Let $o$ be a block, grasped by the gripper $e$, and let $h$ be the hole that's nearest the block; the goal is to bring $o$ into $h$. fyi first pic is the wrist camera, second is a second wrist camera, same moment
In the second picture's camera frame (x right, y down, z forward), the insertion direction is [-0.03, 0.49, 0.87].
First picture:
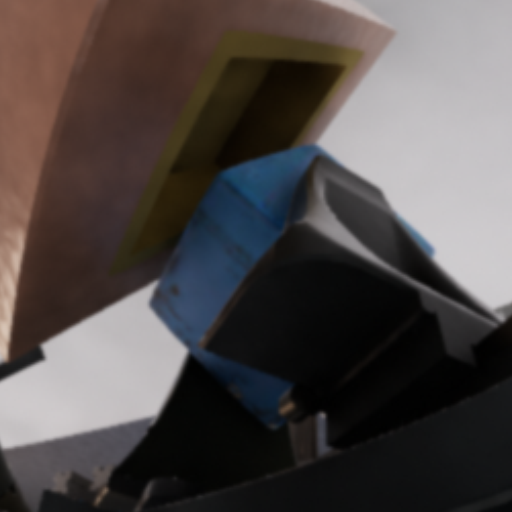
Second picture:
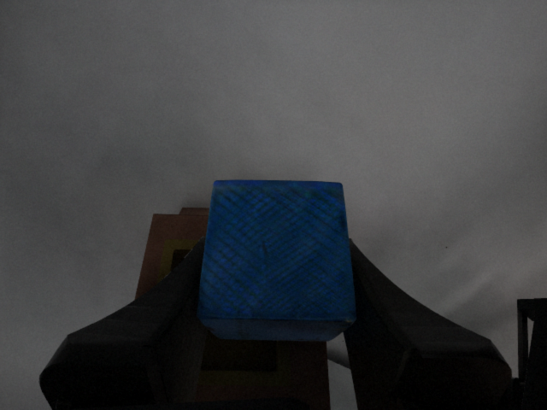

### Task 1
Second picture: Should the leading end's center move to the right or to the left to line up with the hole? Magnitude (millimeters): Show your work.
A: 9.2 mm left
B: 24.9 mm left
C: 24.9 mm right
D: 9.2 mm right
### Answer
Leading end at (275, 283), hole at (221, 305)
Gap along the axis ≈ 3.4 mm
Pushed straight in, it lands at (275, 284)
Its miss has a component of 52.8 px to the right
Scale that way ≈ 2.12 px/mm
Offset = 52.8 / 2.12 = 24.9 mm
Answer: B
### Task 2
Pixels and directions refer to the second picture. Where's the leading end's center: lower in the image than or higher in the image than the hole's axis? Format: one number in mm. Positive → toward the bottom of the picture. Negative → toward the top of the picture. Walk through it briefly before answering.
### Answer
Leading end at (275, 283), hole at (221, 305)
Gap along the axis ≈ 3.4 mm
Pushed straight in, it lands at (275, 284)
Its miss has a component of 20.6 px toward the top of the picture
Scale that way ≈ 2.13 px/mm
Offset = 20.6 / 2.13 = 9.7 mm
Answer: -9.7
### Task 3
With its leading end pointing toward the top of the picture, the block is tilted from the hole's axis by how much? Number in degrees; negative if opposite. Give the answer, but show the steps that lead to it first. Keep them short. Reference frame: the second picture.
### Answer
Leading end at (275, 283)
30 mm back along its center line: (276, 261)
If it were straight, that would be at (277, 261)
The difference has a component of 0.5 px toward the top of the picture
At about 2.44 px/mm, that's 0.5 / 2.44 = 0.2 mm
Its tail end leans asin(0.2 / 30) = 0° that way
Answer: 0
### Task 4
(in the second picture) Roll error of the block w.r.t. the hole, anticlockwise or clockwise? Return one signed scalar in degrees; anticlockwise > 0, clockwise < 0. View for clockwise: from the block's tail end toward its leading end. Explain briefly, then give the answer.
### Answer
Across its leading end, its midline runs from (223, 282) to (327, 284)
Matched to the hole, that would run from (223, 282) to (327, 283)
So it's rolled about 0°
Answer: 0
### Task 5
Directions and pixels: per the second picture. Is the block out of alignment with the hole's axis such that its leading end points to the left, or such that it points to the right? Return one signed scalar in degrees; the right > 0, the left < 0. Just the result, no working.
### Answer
1
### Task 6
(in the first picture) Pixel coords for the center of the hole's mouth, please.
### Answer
(245, 149)
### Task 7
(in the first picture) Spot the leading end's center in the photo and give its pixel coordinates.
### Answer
(232, 218)
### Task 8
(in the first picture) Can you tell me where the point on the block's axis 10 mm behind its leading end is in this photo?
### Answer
(257, 241)
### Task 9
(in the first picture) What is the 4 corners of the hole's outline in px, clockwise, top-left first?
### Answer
(231, 56), (348, 65), (254, 201), (129, 256)
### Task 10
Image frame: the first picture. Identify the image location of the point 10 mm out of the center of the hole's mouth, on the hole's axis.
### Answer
(274, 176)
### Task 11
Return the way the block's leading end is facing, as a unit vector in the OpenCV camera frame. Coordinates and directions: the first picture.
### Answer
[-0.72, -0.68, 0.14]
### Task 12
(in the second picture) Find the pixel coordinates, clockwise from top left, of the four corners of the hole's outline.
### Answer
(173, 249), (278, 251), (277, 371), (153, 369)
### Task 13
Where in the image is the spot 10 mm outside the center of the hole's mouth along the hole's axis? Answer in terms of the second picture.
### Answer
(218, 300)
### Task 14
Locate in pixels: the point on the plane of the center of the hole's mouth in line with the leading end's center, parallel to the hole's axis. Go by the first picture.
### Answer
(224, 211)
